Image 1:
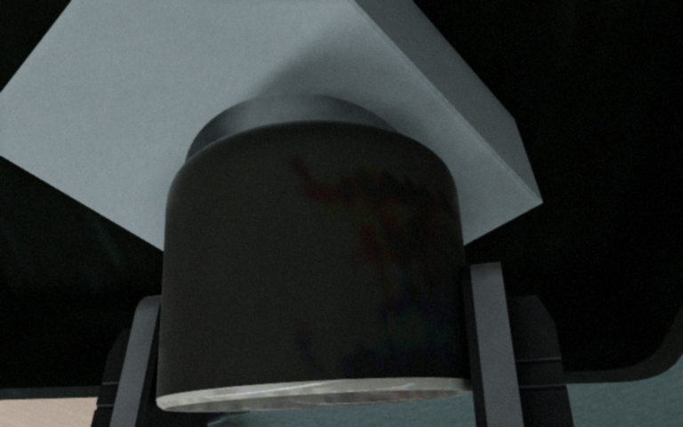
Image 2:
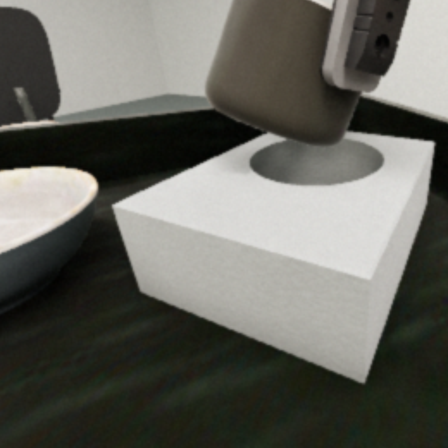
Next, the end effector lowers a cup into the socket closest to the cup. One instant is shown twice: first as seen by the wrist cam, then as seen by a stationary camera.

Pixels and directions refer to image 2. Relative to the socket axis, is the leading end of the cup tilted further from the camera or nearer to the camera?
Nearer

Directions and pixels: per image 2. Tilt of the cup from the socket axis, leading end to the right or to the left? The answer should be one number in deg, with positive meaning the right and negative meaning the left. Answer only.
-23

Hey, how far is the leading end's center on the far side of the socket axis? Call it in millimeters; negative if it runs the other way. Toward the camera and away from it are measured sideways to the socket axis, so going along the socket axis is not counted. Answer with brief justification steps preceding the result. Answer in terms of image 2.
Image 2: leading end at (272, 127), socket at (317, 156)
Image 1: leading end at (313, 177), socket at (303, 193)
Let g be the gap along the axis, d the offset away from image 2's camera, and s the offset to the right in image 2
s ≈ -18.2 mm
In image 2 it looks 12.3 mm out along the axis: 0.93 g + 0.36 d + 0.02 s = 12.3
In image 1 it looks 1.7 mm across the axis (right is positive): 0.98 d - 0.18 s = 1.7
Solving: g = 14.2 mm, d = -1.6 mm
Answer: -1.6
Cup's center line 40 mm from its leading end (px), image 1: (321, 377)
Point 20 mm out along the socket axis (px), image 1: (298, 255)
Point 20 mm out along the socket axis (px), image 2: (316, 111)
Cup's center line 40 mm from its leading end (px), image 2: (306, 30)
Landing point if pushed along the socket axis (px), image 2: (275, 160)
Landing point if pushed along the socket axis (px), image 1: (316, 135)
